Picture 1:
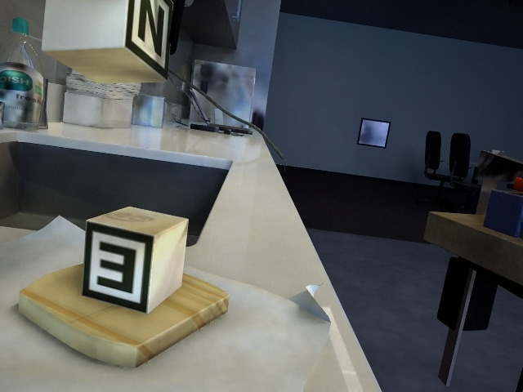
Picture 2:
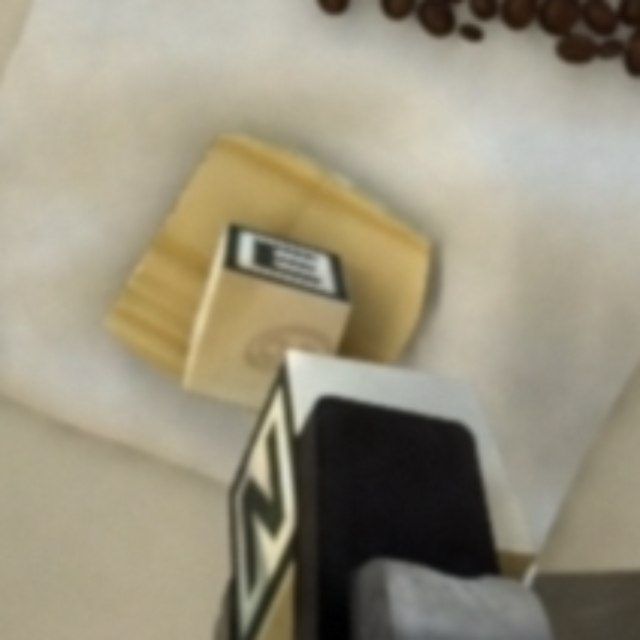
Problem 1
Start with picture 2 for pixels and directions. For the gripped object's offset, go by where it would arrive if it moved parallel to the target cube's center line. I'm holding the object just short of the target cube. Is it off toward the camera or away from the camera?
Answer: It's off toward the camera.
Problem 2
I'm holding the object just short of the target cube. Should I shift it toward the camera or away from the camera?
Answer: I should shift it away from the camera.
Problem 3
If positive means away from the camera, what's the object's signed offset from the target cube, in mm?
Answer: -11 mm
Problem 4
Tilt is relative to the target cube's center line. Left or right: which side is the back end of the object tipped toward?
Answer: Right
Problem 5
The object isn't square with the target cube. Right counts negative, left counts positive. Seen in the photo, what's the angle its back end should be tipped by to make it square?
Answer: 2.3°
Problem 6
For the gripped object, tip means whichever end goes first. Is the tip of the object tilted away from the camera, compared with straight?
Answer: No
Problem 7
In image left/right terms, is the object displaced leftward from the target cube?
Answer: No
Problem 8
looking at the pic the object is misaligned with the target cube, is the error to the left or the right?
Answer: to the right
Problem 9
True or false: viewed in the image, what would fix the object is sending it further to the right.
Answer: False
